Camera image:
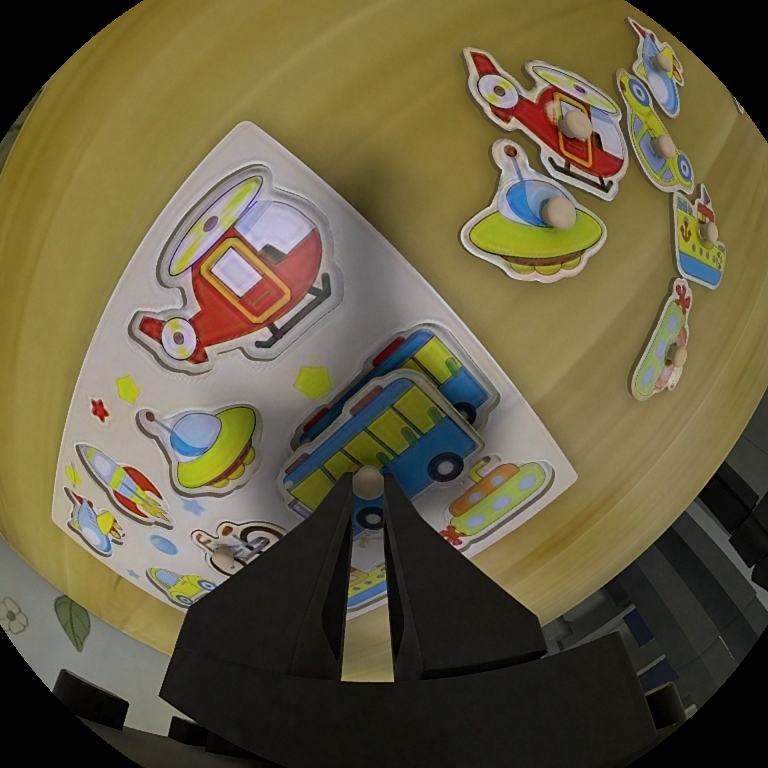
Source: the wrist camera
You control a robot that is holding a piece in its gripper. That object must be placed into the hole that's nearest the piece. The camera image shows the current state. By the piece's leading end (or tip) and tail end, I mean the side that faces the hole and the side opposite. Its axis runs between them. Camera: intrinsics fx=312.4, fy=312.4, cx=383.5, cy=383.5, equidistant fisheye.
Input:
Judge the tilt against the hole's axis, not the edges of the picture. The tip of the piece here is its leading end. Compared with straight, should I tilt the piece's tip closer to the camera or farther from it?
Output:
Closer to the camera.

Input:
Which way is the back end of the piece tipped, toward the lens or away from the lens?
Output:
Toward the lens

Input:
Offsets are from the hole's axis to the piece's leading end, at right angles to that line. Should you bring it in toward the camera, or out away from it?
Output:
In toward the camera

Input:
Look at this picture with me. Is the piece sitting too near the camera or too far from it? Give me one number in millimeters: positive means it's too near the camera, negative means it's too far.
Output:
-13 mm

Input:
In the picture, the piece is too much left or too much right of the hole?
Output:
Too much left

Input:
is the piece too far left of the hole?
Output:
yes

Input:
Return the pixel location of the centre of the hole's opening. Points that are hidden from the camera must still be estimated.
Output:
(389, 433)

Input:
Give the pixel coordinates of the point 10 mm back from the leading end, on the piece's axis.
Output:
(369, 487)

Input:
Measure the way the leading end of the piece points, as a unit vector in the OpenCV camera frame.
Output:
[-0.01, -0.33, 0.94]

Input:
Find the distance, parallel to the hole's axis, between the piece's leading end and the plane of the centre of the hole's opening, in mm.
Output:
4 mm

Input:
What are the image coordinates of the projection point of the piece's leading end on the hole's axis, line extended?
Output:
(390, 439)

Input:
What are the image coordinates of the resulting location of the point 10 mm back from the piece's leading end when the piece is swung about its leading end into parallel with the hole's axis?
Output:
(372, 489)

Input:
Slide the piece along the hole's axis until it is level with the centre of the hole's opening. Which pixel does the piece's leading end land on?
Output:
(369, 464)
